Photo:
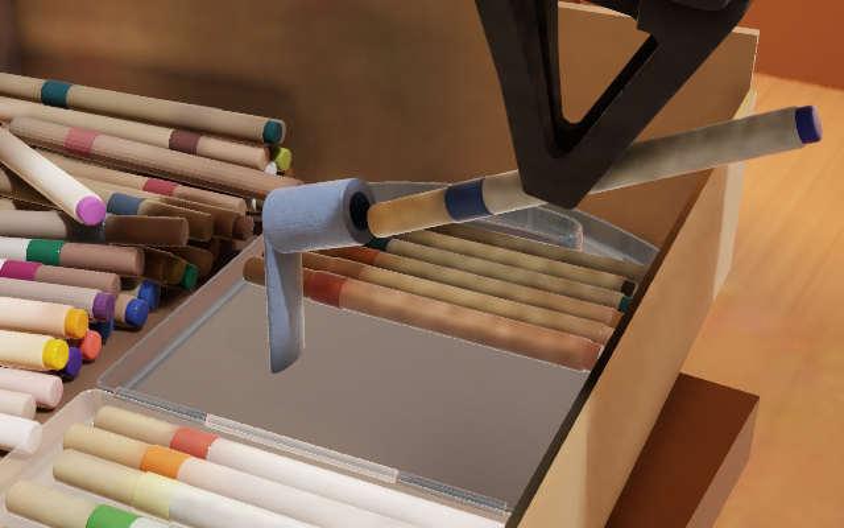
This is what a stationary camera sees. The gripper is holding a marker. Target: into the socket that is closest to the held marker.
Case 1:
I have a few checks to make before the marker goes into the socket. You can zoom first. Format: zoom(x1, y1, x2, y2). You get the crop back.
zoom(310, 130, 490, 310)
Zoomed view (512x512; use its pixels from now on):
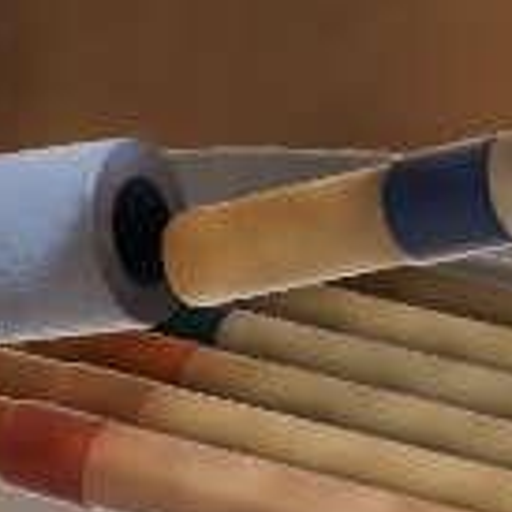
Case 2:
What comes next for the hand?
Tilt the marker's tail end 4.9 degrees down in the image, pivoting on its leading end. Shift the marker 3.5 mm up in the image. Then push it straight in.
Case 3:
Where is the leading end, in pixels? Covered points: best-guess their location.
[185, 261]
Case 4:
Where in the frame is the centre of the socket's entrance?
[143, 231]
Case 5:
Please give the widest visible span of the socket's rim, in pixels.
113 px
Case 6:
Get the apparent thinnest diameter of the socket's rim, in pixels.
59 px
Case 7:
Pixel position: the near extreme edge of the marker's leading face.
[159, 264]
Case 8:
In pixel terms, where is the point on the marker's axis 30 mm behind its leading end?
[442, 203]
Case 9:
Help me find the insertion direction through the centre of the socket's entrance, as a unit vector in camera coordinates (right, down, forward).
[-0.87, 0.09, 0.49]
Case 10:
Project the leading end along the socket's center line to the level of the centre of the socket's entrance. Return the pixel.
[148, 265]
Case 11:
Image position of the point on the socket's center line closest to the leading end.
[179, 227]
